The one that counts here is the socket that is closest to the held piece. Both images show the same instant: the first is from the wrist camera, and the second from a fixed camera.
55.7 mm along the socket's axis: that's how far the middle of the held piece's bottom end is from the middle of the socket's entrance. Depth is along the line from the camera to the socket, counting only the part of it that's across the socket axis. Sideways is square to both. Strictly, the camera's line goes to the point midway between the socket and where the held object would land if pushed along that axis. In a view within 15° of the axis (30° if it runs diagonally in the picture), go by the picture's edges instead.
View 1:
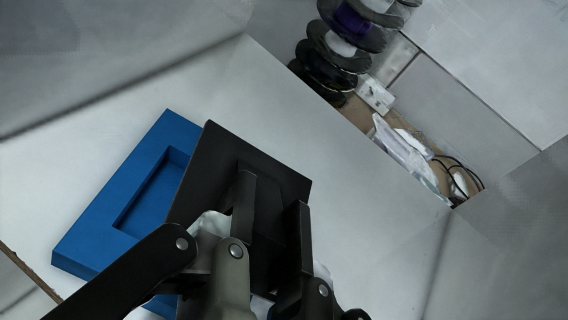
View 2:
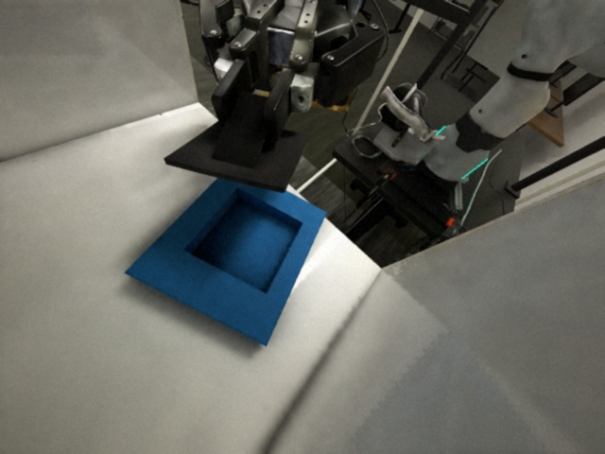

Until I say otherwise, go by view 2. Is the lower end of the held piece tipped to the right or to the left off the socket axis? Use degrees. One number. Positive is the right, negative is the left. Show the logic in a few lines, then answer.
Lower end at (249, 151)
20 mm back along its center line: (246, 118)
If it were straight, that would be at (251, 123)
The difference has a component of 4.7 px to the left
At about 1.88 px/mm, that's 4.7 / 1.88 = 2.5 mm
Its top leans asin(2.5 / 20) = 7° that way, so its lower end points to the right
Answer: 7

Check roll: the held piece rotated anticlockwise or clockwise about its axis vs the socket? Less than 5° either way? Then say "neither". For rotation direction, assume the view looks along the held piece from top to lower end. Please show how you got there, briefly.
Across its lower end, its midline runs from (201, 140) to (298, 163)
Matched to the socket, that would run from (206, 137) to (296, 166)
So it's rolled about 9° anticlockwise
Answer: anticlockwise

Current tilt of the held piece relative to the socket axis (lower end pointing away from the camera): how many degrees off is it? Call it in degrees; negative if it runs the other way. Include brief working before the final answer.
Lower end at (249, 151)
20 mm back along its center line: (246, 118)
If it were straight, that would be at (251, 123)
The difference has a component of 5.6 px further from the camera
At about 1.16 px/mm, that's 5.6 / 1.16 = 4.8 mm
Its top leans asin(4.8 / 20) = 14° that way, so its lower end points nearer to the camera
Answer: -14

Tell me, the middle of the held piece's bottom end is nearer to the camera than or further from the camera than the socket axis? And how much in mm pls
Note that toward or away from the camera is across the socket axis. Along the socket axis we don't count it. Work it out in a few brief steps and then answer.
View 2: lower end at (249, 151), socket at (250, 234)
View 1: lower end at (242, 212), socket at (193, 207)
Let g be the gap along the axis, d the offset away from view 2's camera, and s the offset to the right in view 2
s ≈ -5.1 mm
In view 2 it looks 53.4 mm out along the axis: 0.41 g + 0.91 d + 0.03 s = 53.4
In view 1 it looks 8.8 mm out along the axis: 0.56 g - 0.73 d - 0.4 s = 8.8
Solving: g = 55.9 mm, d = 33.6 mm
Answer: 33.6 mm further

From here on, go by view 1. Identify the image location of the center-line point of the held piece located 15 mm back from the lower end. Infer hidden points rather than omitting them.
(259, 204)

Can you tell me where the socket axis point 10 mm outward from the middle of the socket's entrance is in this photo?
(198, 199)

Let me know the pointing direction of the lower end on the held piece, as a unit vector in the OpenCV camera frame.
[-0.59, 0.34, 0.74]

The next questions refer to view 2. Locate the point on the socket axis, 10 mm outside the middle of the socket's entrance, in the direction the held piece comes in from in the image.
(250, 229)

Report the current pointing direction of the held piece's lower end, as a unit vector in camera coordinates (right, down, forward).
[-0.13, 0.66, 0.74]

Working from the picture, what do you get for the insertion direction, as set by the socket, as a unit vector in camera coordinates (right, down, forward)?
[-0.27, 0.45, 0.85]

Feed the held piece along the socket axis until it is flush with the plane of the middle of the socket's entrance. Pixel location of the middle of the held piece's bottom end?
(246, 200)

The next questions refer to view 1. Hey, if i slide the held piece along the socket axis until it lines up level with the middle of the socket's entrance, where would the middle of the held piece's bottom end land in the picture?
(205, 259)

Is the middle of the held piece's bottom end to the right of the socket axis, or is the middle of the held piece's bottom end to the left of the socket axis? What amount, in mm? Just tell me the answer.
22.8 mm right

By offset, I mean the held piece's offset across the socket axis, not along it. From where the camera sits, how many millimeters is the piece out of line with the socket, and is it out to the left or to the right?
22.8 mm, to the right

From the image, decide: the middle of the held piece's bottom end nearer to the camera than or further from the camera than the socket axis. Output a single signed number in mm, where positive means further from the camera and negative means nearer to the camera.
-25.1

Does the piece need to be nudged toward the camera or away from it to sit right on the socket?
Away from it

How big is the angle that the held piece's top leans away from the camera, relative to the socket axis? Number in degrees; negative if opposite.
-8
